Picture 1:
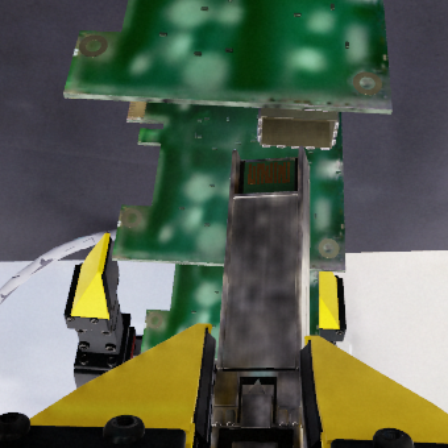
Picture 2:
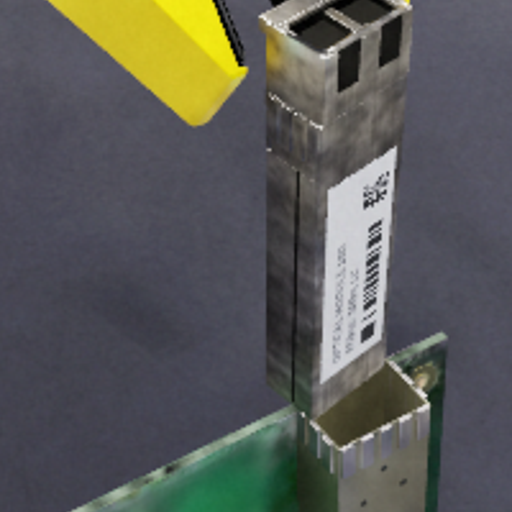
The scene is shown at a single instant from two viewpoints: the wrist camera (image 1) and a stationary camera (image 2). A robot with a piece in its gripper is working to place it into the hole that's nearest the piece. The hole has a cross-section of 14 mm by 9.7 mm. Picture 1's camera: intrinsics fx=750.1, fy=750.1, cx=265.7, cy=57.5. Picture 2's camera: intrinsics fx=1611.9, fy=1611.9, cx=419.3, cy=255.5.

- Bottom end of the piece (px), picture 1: (271, 154)
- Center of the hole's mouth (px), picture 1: (297, 132)
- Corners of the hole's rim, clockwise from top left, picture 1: (262, 116), (335, 120), (330, 147), (261, 144)
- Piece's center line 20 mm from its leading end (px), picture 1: (267, 256)
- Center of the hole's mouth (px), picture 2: (363, 403)
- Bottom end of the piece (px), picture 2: (325, 377)
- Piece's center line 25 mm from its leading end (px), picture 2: (331, 235)
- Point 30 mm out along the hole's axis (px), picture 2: (365, 229)
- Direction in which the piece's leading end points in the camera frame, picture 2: [-0.07, 0.72, 0.69]
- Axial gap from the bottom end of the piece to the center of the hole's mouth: 6.3 mm
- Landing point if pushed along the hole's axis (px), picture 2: (325, 411)
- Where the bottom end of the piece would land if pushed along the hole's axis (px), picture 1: (272, 127)

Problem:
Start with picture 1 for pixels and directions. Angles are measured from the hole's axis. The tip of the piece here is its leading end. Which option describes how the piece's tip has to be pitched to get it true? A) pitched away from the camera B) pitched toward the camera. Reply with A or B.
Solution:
A

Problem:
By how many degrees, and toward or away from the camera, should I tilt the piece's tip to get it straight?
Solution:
3 degrees, away from the camera.

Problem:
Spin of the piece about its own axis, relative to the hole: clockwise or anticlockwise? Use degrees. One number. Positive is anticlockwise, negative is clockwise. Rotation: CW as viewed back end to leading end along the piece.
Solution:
+12

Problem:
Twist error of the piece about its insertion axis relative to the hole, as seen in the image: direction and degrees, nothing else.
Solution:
counterclockwise 12°

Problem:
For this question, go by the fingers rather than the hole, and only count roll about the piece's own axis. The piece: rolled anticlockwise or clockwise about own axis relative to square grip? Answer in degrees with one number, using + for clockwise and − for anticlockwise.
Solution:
-13

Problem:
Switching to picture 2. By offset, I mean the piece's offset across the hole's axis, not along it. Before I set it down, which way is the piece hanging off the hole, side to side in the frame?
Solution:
Left

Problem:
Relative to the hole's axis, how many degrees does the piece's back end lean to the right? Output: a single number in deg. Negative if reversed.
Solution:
+2

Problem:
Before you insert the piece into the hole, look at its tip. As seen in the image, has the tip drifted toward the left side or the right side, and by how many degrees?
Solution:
The left side, 2 degrees
